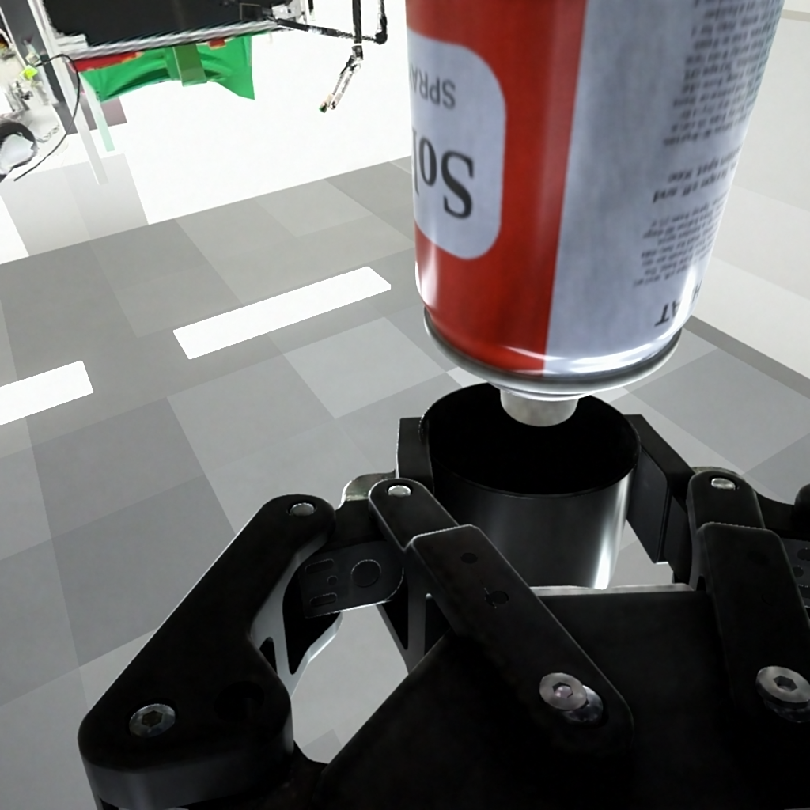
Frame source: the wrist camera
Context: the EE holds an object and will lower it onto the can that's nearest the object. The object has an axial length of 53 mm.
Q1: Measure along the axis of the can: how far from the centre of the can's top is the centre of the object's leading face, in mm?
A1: 12.0 mm
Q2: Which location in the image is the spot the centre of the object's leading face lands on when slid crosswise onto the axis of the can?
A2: (533,441)
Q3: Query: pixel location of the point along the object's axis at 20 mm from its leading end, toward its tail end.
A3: (521,495)
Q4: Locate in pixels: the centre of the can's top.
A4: (538,403)
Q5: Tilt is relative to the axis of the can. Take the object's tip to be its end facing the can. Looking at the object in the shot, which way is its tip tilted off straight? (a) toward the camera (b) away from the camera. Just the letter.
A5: b
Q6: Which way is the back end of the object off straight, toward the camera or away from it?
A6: Toward the camera, by 11°.
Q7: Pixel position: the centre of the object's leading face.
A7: (527,429)
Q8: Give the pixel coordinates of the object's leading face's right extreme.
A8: (640,441)
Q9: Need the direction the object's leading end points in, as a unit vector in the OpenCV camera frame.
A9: [-0.02, -0.87, -0.50]
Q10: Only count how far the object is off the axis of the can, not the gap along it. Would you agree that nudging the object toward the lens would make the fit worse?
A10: No
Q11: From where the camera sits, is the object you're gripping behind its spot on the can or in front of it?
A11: Behind
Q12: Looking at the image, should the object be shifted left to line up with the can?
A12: No
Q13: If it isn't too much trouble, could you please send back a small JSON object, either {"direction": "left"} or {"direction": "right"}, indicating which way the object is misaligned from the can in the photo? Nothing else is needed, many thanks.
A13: {"direction": "left"}
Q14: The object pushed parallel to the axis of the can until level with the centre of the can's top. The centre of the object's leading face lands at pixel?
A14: (530,391)
